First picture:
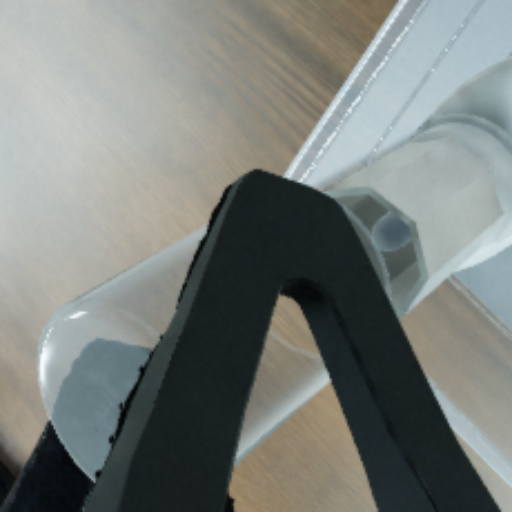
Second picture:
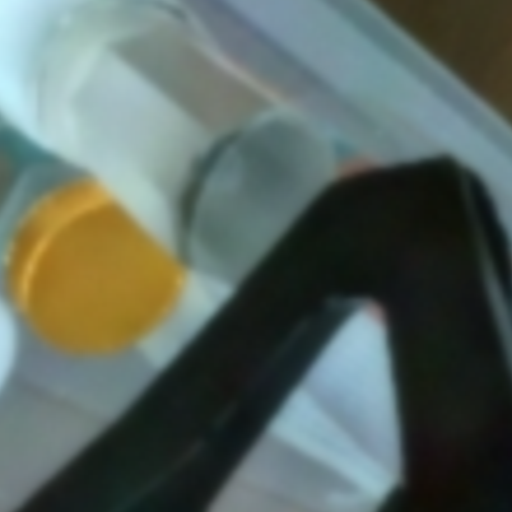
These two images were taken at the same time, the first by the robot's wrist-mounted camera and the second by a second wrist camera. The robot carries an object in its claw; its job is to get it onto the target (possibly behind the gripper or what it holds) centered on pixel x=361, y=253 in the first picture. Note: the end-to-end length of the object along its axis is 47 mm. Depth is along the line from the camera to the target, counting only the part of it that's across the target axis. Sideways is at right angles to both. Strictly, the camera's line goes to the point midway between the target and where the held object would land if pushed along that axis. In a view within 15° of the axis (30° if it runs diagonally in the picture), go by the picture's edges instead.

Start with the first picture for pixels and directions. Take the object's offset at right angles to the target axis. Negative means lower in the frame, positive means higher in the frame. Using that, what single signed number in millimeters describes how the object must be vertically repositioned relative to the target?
-2.4 mm
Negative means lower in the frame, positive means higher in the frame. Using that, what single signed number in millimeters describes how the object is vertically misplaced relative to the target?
+2.4 mm
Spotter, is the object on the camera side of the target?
No
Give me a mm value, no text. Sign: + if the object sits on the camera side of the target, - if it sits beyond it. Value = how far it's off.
-2.9
